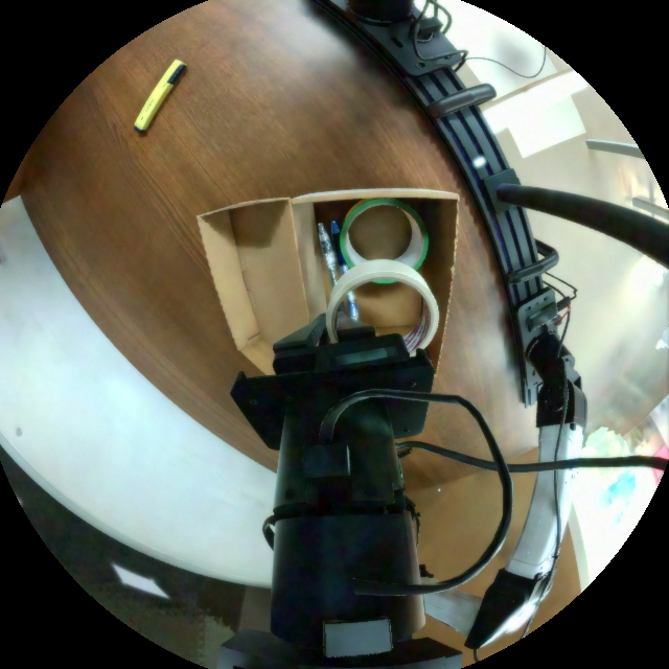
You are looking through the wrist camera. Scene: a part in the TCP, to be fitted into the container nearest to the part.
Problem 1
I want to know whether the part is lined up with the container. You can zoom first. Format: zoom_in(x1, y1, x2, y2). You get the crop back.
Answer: zoom_in(250, 130, 560, 440)
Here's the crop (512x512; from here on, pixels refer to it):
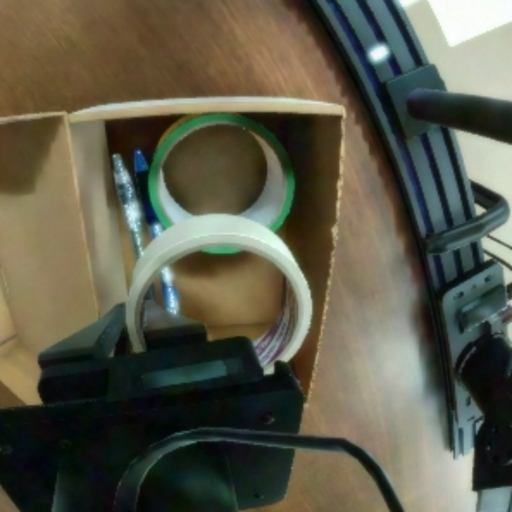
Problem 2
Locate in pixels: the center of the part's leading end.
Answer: (215, 295)
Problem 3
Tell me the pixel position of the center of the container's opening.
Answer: (213, 284)
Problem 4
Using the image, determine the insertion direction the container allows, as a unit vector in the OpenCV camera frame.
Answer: [0.08, -0.57, 0.81]
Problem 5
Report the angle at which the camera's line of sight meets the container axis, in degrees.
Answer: 27.9
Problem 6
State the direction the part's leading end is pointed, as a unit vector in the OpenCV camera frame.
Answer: [0.07, -0.60, 0.80]
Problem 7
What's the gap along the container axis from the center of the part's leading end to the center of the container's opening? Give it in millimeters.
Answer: 9 mm
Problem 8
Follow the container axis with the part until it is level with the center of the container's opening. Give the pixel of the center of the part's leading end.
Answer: (214, 287)
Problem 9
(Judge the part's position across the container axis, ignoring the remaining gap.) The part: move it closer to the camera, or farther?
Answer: Closer
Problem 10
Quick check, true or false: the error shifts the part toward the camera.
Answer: False
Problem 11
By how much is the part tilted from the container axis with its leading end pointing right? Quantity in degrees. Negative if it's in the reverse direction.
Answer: 0.1
